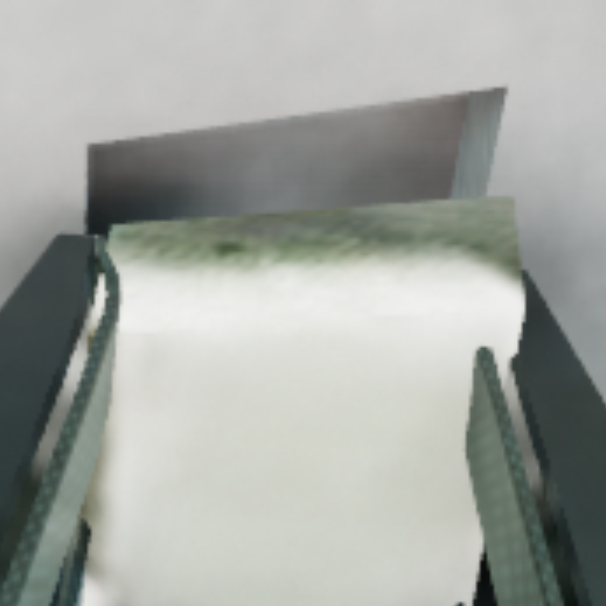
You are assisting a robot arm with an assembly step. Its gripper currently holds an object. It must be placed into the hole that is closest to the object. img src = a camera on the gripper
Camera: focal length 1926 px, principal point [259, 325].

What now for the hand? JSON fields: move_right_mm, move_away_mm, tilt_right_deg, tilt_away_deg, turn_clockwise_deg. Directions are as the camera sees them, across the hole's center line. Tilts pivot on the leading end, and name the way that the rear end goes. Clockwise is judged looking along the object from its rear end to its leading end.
{"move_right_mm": -0.2, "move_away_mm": -0.3, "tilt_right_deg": 6, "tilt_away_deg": 5, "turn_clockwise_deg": 0}
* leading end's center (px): [292, 368]
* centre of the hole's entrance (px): [280, 276]
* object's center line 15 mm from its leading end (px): [284, 478]
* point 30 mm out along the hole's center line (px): [304, 508]
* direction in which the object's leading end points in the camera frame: [0.06, -0.58, 0.81]
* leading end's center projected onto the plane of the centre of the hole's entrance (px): [282, 278]
